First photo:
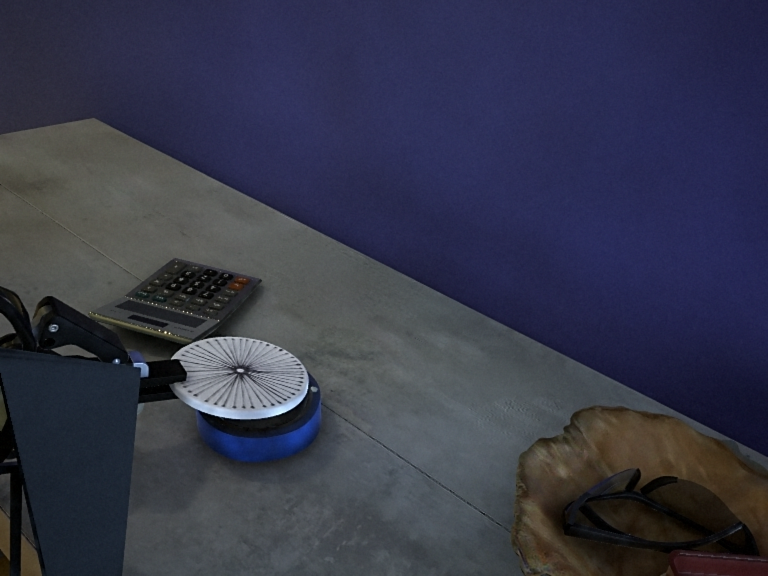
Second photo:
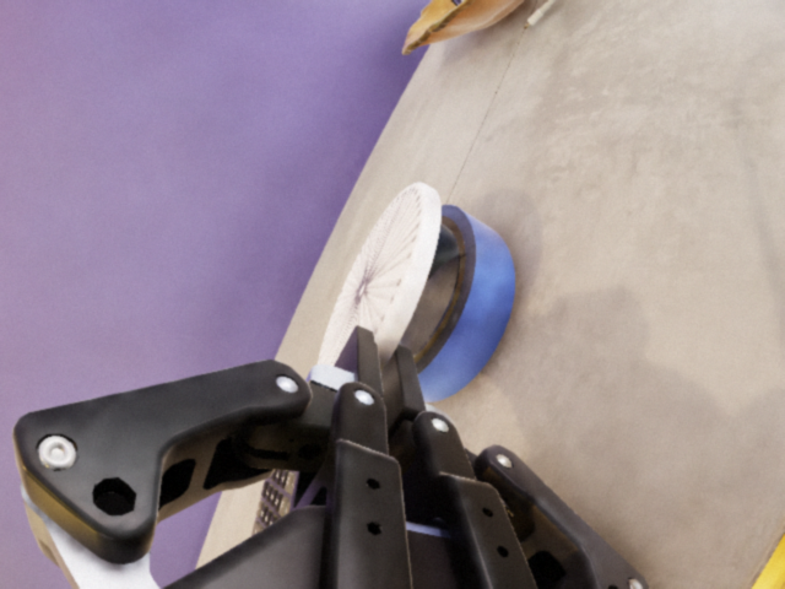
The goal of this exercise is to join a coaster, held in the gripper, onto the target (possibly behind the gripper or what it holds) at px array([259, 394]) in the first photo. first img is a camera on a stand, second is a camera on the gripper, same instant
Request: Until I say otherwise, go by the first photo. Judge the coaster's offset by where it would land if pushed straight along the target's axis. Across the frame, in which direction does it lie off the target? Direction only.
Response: left
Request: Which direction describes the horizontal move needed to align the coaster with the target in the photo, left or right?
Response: Right
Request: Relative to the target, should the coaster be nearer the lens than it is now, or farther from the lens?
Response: Farther
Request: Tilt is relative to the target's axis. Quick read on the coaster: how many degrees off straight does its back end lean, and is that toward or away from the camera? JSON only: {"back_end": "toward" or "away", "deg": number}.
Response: {"back_end": "away", "deg": 7.3}
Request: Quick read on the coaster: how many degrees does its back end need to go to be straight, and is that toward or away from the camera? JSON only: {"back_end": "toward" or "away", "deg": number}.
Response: {"back_end": "toward", "deg": 7.3}
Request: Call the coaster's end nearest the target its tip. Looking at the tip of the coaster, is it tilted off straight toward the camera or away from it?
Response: Toward
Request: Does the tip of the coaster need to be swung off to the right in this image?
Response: Yes.
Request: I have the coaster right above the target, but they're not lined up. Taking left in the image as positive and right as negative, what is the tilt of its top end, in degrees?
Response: -7.1°
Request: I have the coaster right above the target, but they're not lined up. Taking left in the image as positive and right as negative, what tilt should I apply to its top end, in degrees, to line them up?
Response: 7.1°
